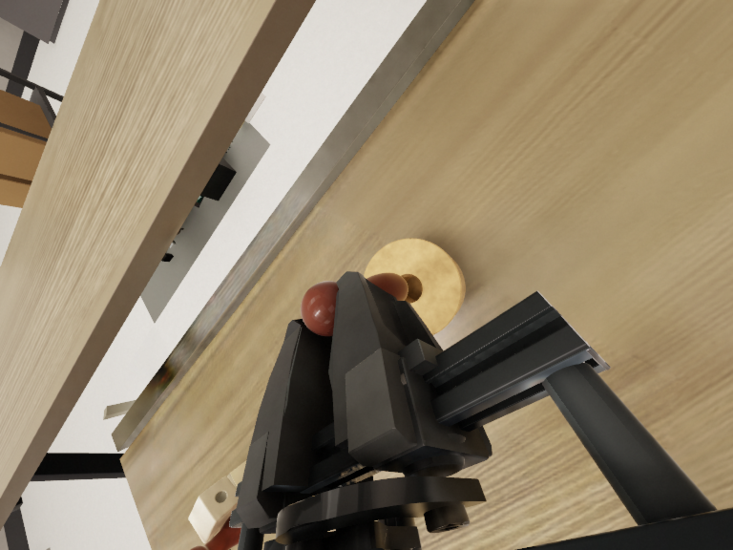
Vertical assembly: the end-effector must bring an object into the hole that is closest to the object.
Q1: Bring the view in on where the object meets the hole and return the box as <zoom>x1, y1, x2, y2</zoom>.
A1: <zoom>370, 240, 470, 340</zoom>
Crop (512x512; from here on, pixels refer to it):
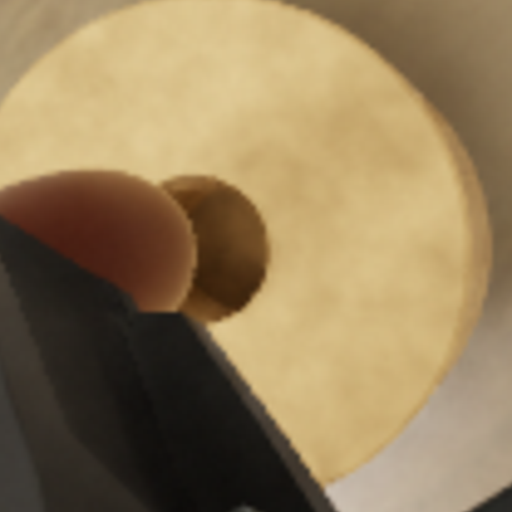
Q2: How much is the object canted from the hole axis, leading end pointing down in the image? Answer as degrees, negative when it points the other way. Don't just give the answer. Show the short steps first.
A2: Leading end at [123, 250]
10 mm back along its center line: [89, 260]
If it were straight, that would be at [93, 252]
The difference has a component of 8.3 px down in the image
At about 9.85 px/mm, that's 8.3 / 9.85 = 0.8 mm
Its tail end leans asin(0.8 / 10) = 5° that way, so its leading end points up in the image
Answer: -5
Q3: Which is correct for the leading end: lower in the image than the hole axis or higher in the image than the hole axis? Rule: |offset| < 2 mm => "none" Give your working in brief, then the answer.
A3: Leading end at [123, 250], hole at [192, 250]
Gap along the axis ≈ 35.0 mm
Pushed straight in, it lands at [204, 246]
Its miss has a component of 4.3 px up in the image
Scale that way ≈ 7.49 px/mm
Offset = 4.3 / 7.49 = 0.6 mm
Answer: none
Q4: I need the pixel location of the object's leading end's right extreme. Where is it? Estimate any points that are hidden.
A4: [199, 251]
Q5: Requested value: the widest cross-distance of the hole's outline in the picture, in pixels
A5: 153
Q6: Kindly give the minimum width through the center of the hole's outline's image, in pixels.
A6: 149
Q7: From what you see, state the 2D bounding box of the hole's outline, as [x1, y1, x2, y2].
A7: [119, 174, 269, 326]
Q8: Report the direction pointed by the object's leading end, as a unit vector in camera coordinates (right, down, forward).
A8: [0.44, -0.05, 0.89]
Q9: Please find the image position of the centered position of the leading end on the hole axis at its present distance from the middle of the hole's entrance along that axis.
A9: [109, 255]
